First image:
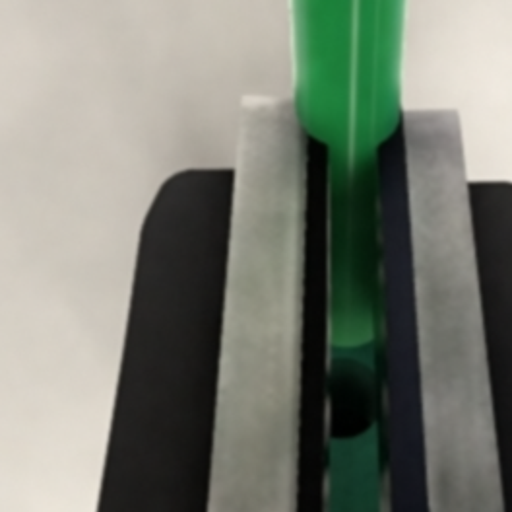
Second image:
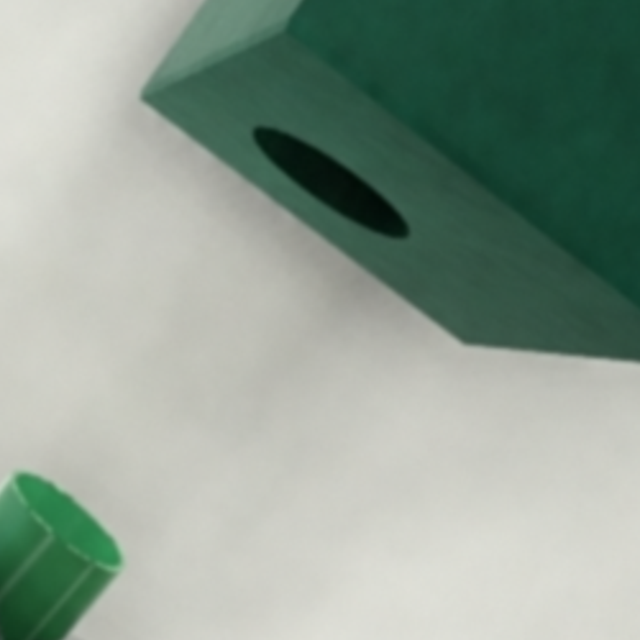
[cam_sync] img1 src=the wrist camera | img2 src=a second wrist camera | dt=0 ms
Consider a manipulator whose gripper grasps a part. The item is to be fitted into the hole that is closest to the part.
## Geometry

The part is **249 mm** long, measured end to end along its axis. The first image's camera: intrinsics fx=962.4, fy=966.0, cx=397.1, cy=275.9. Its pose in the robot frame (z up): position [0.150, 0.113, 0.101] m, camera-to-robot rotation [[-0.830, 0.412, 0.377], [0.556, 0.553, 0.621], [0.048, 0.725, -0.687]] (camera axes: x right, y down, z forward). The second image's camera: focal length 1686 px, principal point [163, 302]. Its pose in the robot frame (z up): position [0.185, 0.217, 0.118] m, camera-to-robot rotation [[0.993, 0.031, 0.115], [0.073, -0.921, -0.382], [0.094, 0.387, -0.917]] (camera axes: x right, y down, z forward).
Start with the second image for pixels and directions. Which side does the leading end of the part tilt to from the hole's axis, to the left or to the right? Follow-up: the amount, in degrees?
6.2 deg right

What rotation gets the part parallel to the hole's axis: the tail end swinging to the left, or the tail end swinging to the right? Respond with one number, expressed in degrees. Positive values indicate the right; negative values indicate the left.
+6.2

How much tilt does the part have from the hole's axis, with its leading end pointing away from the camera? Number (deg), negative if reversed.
-14.8

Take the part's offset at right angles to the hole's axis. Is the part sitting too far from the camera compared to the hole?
Yes

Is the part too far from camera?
Yes

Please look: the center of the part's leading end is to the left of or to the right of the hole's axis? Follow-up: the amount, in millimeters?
1.3 mm left

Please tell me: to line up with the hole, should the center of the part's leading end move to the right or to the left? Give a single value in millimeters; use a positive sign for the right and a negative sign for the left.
+1.3
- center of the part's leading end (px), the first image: [346, 313]
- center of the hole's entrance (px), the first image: [340, 397]
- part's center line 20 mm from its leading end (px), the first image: [350, 170]
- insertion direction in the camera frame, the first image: [-0.06, 0.37, 0.93]
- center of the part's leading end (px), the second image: [68, 519]
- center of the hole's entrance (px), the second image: [330, 183]
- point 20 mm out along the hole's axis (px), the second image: [120, 489]
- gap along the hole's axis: 22.9 mm
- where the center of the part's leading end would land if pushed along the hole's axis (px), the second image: [305, 177]
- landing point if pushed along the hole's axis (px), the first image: [344, 377]
